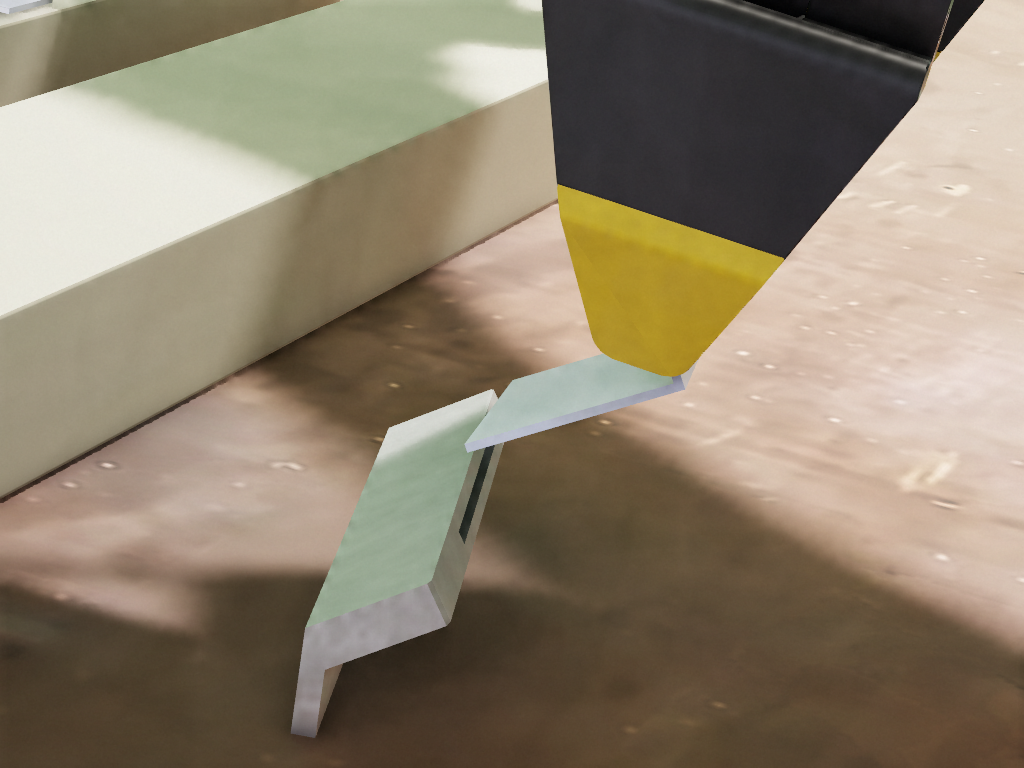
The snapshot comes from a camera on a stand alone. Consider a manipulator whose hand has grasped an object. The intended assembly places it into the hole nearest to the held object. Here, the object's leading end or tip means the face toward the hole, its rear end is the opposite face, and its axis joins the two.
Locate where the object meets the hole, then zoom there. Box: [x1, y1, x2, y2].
[330, 240, 720, 630]
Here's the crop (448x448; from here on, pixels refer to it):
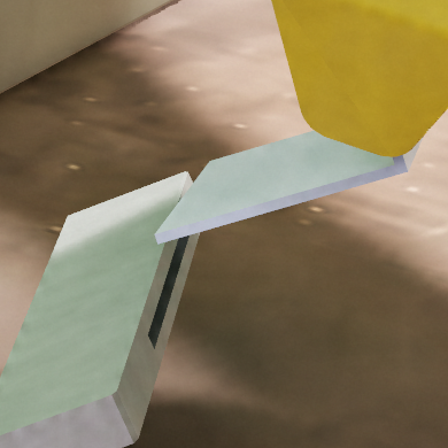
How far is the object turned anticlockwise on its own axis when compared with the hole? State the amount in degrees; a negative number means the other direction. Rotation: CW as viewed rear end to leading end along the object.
-7.7
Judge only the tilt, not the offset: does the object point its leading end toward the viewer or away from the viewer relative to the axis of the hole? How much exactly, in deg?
1.0 deg toward
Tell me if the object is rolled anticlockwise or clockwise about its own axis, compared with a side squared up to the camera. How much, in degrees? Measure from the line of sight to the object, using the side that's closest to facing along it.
8.5 deg anticlockwise
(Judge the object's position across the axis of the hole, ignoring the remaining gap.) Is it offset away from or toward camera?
Toward
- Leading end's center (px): (185, 200)
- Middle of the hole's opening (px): (172, 274)
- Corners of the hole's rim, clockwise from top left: (188, 206), (194, 219), (154, 349), (147, 335)
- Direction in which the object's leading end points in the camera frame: [-0.94, 0.28, 0.19]
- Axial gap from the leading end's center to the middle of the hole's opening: 8 mm
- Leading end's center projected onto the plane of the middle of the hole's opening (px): (138, 217)
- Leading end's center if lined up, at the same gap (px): (218, 257)
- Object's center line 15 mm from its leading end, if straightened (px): (276, 166)
